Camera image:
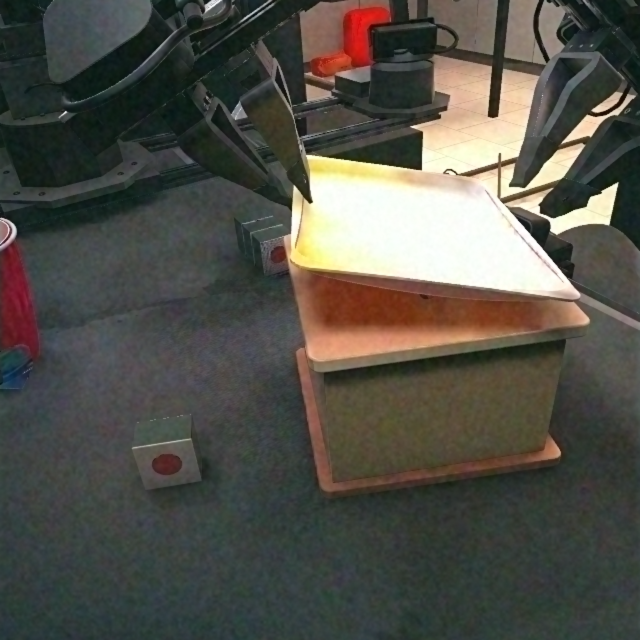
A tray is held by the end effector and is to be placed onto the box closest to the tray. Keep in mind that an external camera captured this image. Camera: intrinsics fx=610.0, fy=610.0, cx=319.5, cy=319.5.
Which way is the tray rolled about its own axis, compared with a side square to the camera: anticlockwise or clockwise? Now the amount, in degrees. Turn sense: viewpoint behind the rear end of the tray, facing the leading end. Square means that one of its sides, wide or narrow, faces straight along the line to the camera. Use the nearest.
12.3° anticlockwise
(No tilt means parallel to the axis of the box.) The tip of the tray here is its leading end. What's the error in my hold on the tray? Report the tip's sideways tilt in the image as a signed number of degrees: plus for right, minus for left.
-10.9°
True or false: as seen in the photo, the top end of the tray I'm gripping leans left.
False
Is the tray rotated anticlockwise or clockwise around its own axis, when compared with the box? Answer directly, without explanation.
clockwise
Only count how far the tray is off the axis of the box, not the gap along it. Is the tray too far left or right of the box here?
left
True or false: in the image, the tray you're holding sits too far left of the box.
True
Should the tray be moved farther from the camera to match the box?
No
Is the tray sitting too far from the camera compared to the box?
Yes
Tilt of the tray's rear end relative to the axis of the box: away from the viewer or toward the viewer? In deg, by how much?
6.6° away
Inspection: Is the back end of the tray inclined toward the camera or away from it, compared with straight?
The back end is inclined 6.6° away from the camera.
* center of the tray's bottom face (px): x=404, y=228
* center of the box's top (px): x=415, y=272
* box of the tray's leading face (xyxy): [296, 172, 563, 313]
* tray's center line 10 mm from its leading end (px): x=408, y=212
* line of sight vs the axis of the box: 60.5°
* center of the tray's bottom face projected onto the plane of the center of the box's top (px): x=404, y=256
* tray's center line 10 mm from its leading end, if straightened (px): x=404, y=213
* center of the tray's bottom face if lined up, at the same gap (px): x=416, y=242
